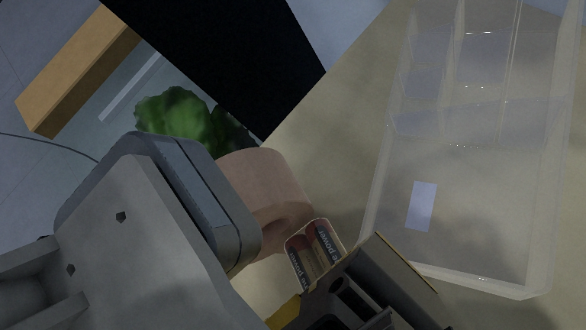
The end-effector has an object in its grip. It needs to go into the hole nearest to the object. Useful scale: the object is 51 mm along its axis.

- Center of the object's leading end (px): [305, 232]
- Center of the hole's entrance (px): [263, 237]
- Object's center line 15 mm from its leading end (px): [316, 254]
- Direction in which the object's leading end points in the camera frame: [-0.37, -0.65, 0.66]
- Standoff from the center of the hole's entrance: 4.6 mm
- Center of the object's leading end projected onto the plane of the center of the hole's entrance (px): [301, 225]
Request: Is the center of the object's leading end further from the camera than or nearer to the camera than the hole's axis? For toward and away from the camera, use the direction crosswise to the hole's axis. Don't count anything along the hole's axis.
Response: Further
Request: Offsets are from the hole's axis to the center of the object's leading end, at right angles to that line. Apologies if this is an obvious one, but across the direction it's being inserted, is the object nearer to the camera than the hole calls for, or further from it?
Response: further
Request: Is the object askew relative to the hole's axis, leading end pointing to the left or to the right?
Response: Right
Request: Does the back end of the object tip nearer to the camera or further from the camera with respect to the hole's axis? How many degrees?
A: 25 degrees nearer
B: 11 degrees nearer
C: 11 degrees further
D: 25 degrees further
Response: B
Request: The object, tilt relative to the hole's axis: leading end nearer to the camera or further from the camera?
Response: Further
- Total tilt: 12 degrees
